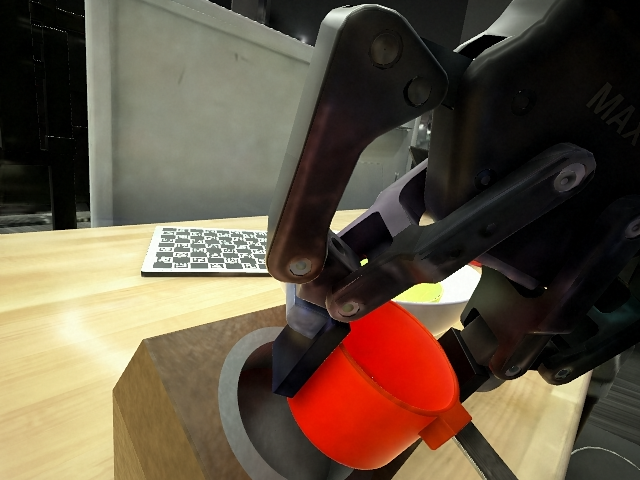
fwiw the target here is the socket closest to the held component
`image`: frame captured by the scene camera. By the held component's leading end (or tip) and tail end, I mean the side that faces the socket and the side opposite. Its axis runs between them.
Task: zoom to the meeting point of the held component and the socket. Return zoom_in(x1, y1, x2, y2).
zoom_in(170, 160, 490, 480)
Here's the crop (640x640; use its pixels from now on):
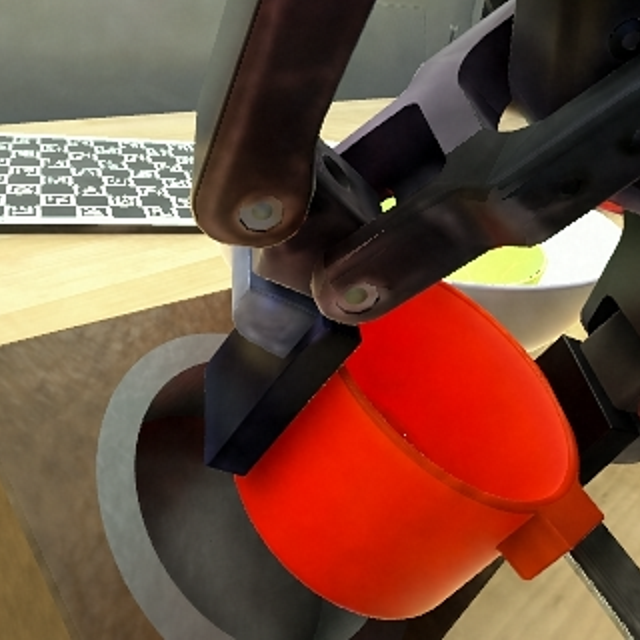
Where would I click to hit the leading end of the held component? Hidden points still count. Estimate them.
(342,484)
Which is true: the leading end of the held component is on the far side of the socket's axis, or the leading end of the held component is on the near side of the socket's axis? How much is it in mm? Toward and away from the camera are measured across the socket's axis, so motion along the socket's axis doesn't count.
far side, 12 mm
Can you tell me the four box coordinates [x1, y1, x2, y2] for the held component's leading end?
[227, 377, 449, 622]
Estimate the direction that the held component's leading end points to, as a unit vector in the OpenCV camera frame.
[-0.50, 0.76, 0.41]
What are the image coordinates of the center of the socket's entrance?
(269,487)
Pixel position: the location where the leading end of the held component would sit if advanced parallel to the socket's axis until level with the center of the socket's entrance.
(331,493)
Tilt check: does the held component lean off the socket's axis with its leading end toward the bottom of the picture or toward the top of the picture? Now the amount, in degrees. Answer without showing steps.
down, 5.5°
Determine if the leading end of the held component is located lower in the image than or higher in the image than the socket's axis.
lower
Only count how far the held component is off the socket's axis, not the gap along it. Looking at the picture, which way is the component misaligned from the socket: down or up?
Down
